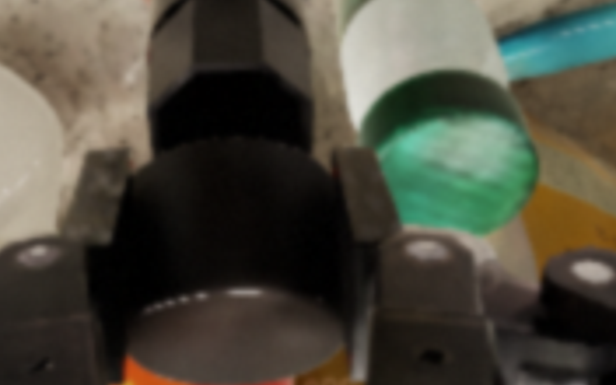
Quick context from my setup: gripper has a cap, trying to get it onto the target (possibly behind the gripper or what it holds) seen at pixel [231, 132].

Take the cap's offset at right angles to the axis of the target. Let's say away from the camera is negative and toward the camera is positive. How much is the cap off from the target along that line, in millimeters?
-5.4 mm
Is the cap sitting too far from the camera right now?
Yes
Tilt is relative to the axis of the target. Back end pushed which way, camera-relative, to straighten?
Toward the camera.
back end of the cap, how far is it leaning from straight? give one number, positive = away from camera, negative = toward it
+15°
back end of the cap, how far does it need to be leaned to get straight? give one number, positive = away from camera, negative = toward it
-15°
